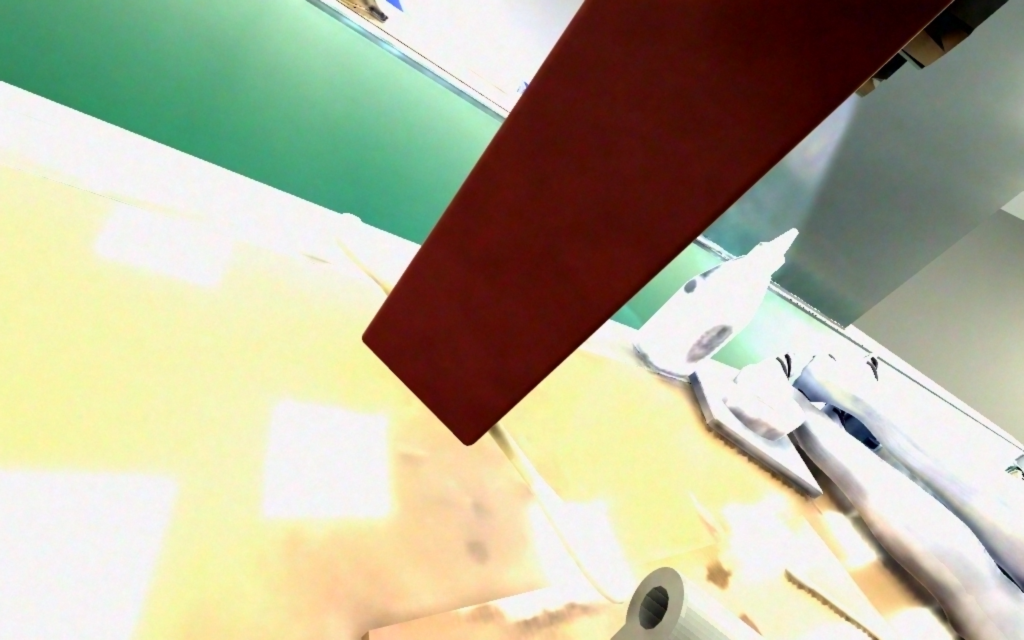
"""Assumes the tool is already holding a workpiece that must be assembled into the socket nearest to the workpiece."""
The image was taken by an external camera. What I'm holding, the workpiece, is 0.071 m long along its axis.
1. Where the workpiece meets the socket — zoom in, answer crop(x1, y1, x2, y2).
crop(440, 340, 740, 640)
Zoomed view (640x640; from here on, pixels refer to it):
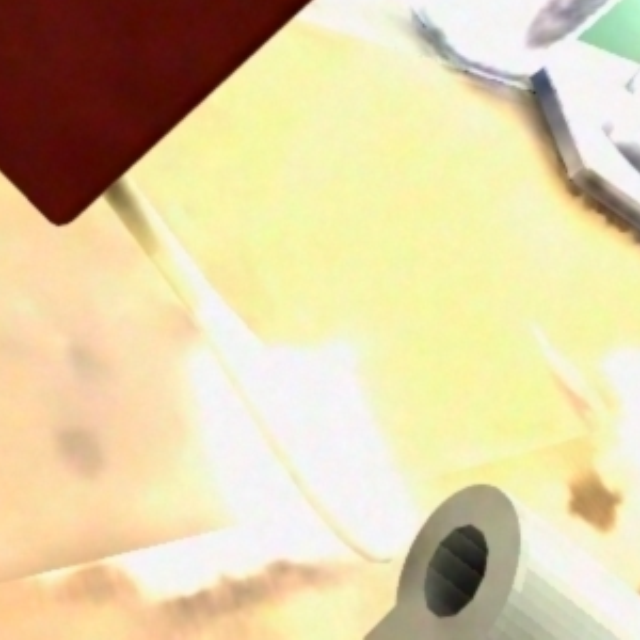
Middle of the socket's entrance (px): (455, 570)
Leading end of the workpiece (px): (390, 556)
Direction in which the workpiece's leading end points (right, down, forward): [0.59, 0.80, 0.01]
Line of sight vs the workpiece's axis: 57°
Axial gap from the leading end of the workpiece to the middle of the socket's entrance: 0.0033 m
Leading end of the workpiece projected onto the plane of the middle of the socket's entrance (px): (427, 585)
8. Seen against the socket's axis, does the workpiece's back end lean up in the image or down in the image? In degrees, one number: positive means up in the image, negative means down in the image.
15
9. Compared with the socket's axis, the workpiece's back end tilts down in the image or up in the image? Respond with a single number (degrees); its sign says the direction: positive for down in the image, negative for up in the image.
-15
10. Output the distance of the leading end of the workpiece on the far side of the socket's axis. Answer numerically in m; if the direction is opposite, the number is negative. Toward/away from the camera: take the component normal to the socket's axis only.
0.0021
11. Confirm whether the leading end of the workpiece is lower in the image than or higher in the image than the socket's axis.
Lower
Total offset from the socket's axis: 0.0028 m
